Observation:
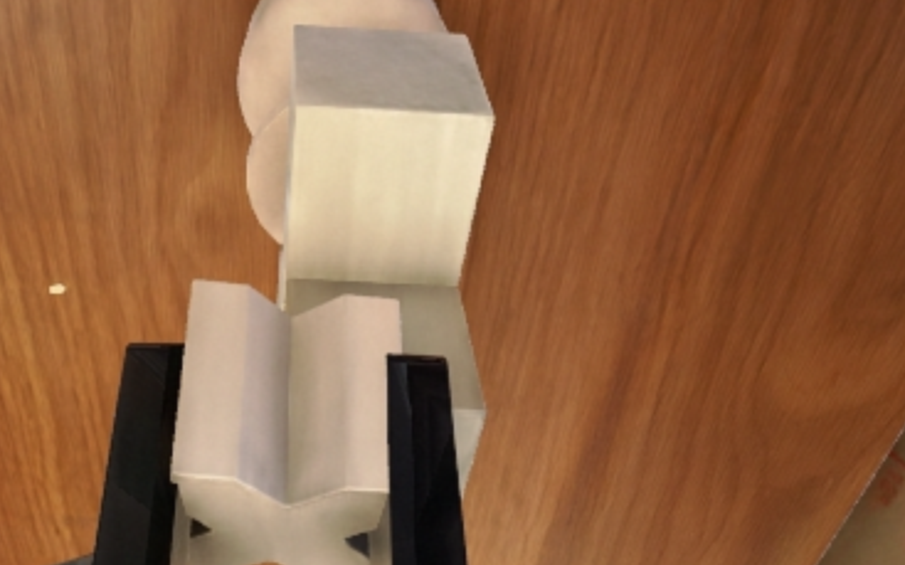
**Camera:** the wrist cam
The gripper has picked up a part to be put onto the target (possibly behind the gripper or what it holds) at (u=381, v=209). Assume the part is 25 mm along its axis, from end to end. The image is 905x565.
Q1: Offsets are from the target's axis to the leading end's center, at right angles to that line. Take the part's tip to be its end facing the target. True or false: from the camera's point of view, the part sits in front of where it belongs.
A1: True
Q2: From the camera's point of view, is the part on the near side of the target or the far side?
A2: The near side.
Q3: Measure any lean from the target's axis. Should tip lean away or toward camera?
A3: away
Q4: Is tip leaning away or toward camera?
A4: toward
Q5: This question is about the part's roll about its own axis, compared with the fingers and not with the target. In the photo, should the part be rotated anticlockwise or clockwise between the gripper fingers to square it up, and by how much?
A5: It should be rotated 5.2° anticlockwise between the fingers.
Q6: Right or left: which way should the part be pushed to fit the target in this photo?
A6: It should be pushed to the right.
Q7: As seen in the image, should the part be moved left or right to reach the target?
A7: Right
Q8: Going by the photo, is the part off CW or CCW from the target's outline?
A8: It's off 4.5° CW.
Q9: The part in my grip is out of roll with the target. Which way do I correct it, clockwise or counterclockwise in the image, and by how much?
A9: Counterclockwise, by 4.5°.
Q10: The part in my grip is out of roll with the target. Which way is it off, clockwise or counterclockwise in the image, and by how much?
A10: Clockwise, by 4.5°.
